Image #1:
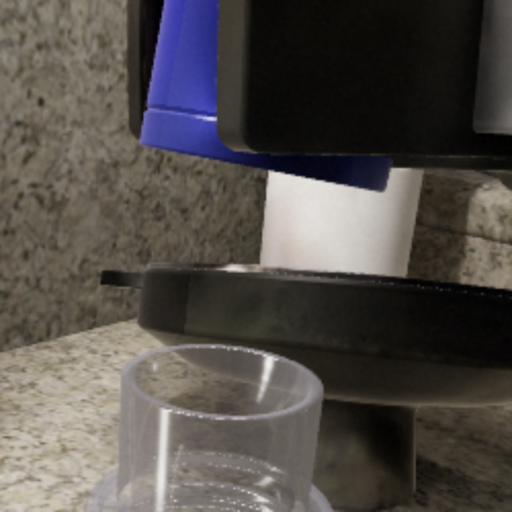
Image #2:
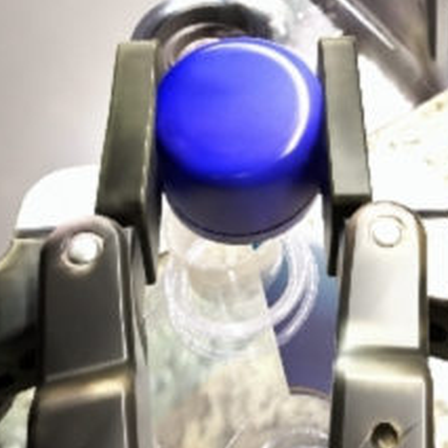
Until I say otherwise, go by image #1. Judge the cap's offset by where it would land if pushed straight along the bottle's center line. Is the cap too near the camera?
No
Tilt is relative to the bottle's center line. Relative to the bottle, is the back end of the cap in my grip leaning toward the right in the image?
Yes
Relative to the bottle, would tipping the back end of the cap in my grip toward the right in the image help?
No
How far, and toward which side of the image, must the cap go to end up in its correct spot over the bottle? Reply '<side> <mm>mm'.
left 3mm
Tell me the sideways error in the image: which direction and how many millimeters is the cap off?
Right, 3 mm
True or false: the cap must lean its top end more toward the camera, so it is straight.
True
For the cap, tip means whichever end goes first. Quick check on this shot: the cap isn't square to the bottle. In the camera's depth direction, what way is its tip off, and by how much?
Toward the camera, 8°
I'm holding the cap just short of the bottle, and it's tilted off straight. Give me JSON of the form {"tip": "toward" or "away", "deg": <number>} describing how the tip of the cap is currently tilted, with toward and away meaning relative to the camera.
{"tip": "toward", "deg": 8}
